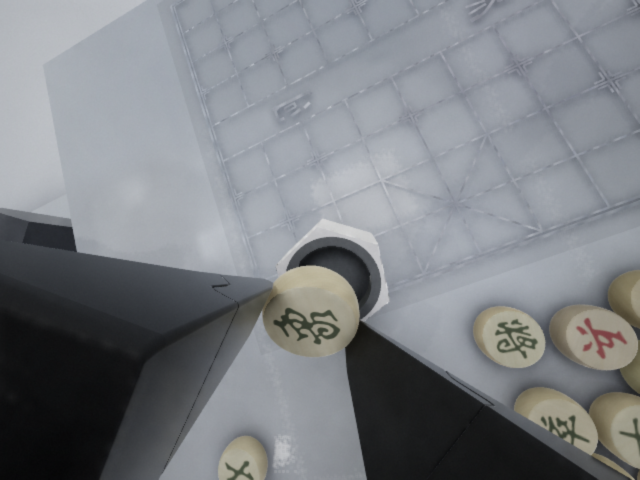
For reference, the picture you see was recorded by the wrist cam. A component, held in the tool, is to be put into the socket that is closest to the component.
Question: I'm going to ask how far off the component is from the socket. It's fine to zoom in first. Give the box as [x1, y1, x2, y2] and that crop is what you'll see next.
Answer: [250, 220, 420, 390]
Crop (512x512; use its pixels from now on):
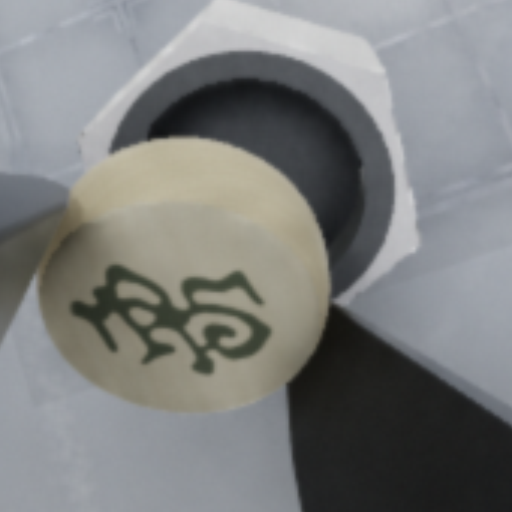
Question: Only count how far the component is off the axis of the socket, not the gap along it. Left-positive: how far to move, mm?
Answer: -6.8 mm
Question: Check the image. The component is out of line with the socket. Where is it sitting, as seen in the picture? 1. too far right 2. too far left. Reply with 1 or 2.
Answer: 2
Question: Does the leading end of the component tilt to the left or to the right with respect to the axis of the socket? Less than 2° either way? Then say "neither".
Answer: Left
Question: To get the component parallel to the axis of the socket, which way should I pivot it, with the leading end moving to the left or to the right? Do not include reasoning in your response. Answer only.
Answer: Right
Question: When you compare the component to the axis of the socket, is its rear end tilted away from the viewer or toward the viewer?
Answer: Away
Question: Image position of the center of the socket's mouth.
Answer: (247, 192)
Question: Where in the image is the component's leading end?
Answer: (189, 243)
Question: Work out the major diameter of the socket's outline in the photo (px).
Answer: 234
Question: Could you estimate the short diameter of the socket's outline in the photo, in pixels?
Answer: 217
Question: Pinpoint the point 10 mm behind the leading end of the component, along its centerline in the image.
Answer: (181, 296)
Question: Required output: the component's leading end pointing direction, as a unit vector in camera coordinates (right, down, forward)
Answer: [0.07, -0.42, 0.90]
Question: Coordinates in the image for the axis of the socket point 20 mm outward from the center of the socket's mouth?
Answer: (239, 250)
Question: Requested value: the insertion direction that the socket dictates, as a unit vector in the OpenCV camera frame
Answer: [0.10, -0.21, 0.97]
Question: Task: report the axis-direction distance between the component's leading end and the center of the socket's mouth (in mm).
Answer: 19.8
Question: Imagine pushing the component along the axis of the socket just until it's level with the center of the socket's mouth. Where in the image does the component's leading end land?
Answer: (205, 186)
